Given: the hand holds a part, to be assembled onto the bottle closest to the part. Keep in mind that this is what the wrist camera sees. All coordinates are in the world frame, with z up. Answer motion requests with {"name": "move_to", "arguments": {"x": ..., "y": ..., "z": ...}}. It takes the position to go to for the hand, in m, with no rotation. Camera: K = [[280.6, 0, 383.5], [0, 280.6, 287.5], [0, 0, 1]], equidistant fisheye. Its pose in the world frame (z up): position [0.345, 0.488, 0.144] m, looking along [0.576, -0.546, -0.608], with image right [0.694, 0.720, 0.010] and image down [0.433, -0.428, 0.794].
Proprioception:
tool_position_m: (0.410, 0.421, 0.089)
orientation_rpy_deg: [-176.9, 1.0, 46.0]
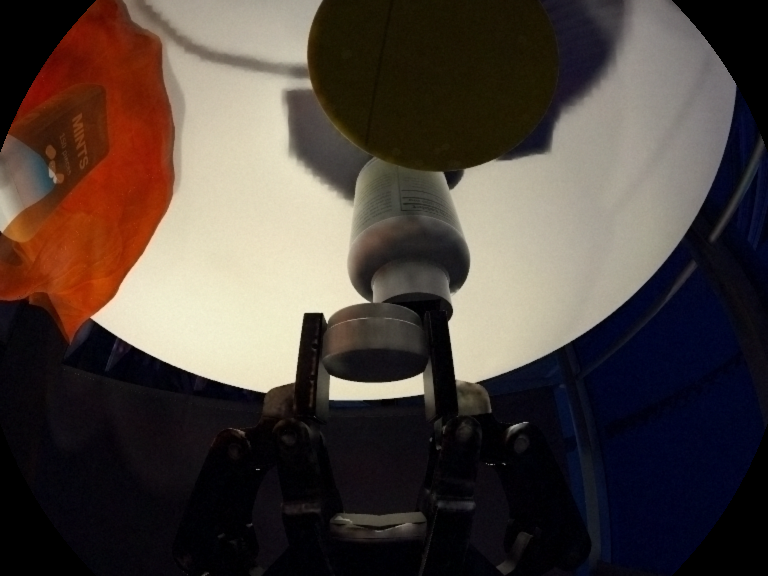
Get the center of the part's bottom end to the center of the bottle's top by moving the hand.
{"name": "move_to", "arguments": {"x": 0.421, "y": 0.432, "z": 0.084}}
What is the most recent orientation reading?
[-176.9, 1.0, 46.0]
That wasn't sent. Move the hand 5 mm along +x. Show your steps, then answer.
Now at (0.410, 0.421, 0.089)
Move by (0.005, 0.000, 0.000)
x: 0.410 + 0.005 = 0.415
y: 0.421 + 0.000 = 0.421
z: 0.089 + 0.000 = 0.089
So: {"name": "move_to", "arguments": {"x": 0.415, "y": 0.421, "z": 0.089}}
